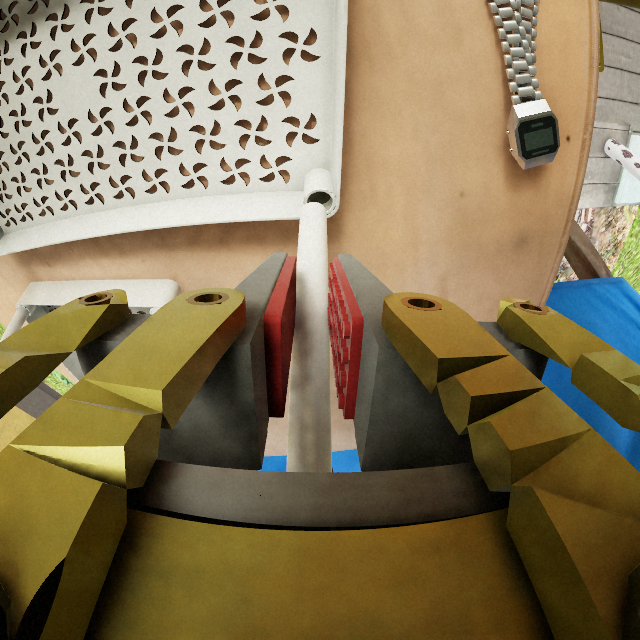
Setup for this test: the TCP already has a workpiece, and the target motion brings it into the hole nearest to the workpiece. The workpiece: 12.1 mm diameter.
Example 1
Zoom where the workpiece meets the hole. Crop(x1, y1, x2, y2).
crop(250, 150, 370, 270)
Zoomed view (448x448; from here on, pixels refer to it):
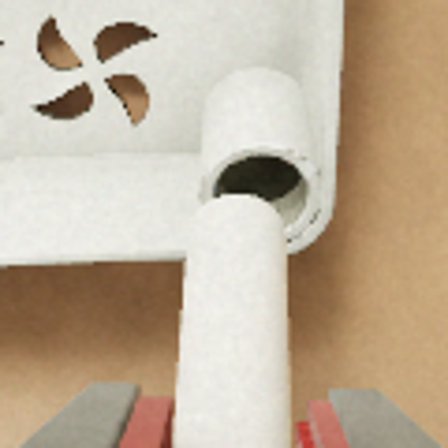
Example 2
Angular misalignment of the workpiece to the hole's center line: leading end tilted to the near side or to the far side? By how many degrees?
Near side, 3°
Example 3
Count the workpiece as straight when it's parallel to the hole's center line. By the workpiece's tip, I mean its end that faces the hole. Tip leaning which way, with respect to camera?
Toward the camera.
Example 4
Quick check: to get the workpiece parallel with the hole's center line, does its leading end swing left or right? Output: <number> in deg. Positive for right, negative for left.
-1
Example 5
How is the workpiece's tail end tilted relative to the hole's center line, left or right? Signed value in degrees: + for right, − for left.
-1
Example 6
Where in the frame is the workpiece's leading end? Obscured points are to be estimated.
[236, 232]
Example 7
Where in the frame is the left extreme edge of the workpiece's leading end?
[188, 234]
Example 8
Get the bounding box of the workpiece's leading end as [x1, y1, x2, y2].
[188, 193, 285, 270]
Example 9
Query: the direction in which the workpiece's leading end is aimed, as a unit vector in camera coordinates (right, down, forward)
[0.00, -0.81, 0.59]
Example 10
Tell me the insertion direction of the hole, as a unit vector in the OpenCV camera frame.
[-0.02, -0.78, 0.63]
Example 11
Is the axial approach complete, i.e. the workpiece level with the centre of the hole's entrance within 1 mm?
No
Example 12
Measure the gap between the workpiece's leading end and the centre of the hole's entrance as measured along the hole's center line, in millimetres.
8.5 mm
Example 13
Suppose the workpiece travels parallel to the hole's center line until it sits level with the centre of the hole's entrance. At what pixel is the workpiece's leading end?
[236, 199]
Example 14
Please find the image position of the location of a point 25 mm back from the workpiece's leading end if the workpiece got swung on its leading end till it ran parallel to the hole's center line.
[238, 352]
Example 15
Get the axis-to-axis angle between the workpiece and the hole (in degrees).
3°
